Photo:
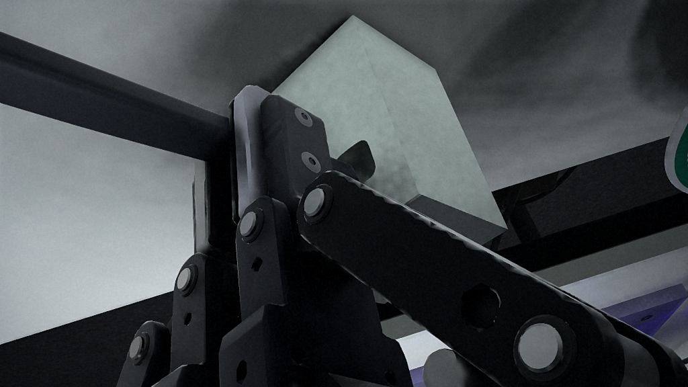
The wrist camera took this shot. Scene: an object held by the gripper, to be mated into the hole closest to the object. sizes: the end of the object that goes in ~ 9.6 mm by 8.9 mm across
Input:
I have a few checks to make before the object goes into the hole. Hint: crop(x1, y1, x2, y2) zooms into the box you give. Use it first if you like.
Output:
crop(310, 100, 460, 250)
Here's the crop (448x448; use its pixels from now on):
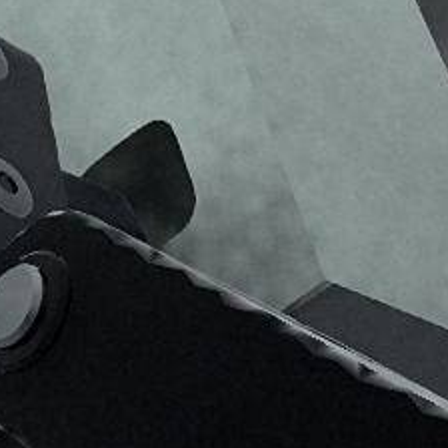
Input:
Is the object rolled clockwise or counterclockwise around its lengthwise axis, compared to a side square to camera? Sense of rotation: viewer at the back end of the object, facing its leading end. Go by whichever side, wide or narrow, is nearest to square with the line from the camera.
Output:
clockwise
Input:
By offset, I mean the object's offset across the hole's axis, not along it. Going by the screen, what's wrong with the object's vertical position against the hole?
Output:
It's low
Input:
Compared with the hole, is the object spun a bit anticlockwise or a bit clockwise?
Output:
anticlockwise
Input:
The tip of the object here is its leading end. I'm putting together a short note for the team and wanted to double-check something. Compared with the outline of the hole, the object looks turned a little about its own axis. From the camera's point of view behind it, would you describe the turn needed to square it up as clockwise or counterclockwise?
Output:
Clockwise
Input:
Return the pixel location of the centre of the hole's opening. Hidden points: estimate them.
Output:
(132, 198)
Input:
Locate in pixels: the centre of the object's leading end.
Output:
(109, 247)
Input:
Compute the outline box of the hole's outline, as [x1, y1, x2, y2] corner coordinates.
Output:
[74, 120, 194, 279]
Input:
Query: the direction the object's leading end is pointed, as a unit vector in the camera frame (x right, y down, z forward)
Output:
[0.69, 0.21, 0.69]
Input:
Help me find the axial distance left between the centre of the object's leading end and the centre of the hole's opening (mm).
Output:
1.2 mm
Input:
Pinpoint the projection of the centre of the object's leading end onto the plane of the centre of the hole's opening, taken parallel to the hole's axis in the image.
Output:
(118, 250)
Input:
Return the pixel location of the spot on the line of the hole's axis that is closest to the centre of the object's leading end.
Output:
(124, 195)
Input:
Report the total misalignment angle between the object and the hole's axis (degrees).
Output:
2°
